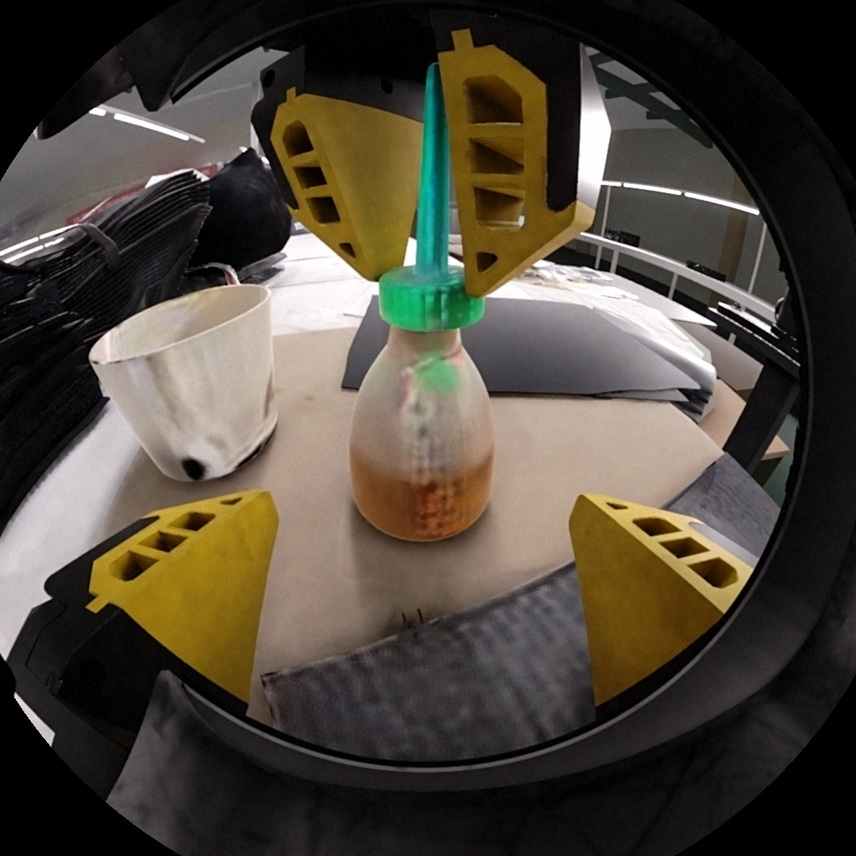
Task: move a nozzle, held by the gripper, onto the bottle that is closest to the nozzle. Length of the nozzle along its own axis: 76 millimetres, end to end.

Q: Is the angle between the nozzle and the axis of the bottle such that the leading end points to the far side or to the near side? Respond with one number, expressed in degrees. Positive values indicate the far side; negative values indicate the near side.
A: 3.2
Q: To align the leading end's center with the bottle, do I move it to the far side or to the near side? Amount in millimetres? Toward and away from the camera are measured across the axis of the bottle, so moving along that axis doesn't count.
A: Far side, 14.7 mm
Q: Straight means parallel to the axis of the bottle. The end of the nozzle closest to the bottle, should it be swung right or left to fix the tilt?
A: It should be swung left.
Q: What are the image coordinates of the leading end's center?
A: (431, 312)
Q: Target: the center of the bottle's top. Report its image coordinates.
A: (425, 321)
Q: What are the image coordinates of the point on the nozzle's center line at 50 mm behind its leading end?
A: (429, 148)
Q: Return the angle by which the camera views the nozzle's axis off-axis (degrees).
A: 69.0°
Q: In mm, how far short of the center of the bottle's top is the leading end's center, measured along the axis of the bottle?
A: 8.6 mm
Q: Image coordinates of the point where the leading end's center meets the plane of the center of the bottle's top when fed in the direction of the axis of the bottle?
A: (430, 337)
